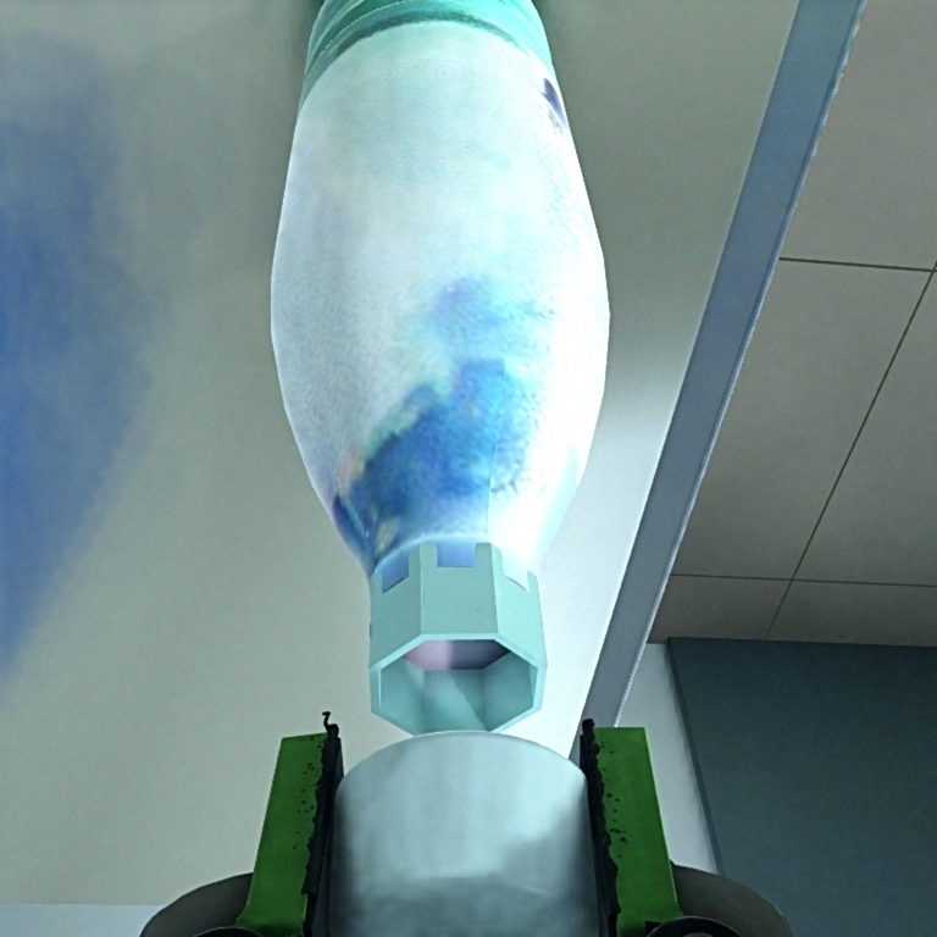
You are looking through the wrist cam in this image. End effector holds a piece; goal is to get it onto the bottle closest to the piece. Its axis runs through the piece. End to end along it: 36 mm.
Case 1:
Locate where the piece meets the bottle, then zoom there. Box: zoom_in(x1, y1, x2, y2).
zoom_in(200, 367, 770, 937)
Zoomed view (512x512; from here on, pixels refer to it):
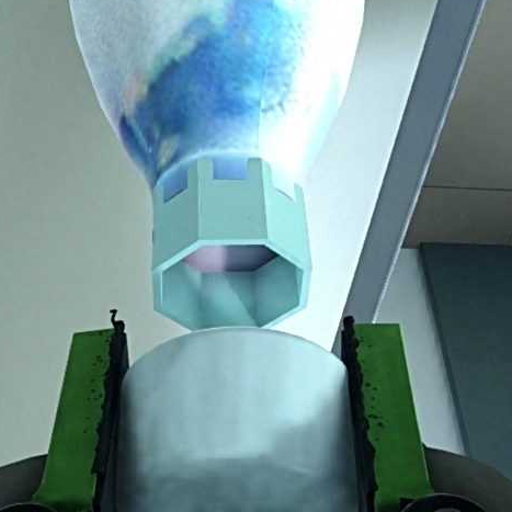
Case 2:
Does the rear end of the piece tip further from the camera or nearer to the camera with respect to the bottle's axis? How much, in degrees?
further, 1 degree
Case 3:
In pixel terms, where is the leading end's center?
(237, 388)
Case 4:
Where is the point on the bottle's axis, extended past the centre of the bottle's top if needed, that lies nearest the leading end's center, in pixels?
(237, 418)
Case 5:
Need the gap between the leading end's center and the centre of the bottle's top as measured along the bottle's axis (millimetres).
24.5 mm
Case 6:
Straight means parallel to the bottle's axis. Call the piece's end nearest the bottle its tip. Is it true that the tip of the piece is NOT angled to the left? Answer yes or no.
yes
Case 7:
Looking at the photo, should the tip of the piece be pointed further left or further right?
It should be pointed further left.
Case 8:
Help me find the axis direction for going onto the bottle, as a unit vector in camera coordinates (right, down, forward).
[-0.05, -0.67, 0.74]
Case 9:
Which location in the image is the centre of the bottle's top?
(231, 289)
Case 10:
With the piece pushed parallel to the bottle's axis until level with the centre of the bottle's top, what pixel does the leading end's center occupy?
(231, 257)
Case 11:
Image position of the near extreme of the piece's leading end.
(234, 321)
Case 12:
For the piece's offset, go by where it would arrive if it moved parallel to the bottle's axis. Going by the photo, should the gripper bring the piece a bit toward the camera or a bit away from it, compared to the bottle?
A bit away from the camera, 8.8 mm.
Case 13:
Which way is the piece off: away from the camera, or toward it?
toward
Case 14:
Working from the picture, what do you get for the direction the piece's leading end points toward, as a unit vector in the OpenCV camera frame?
[-0.01, -0.68, 0.74]
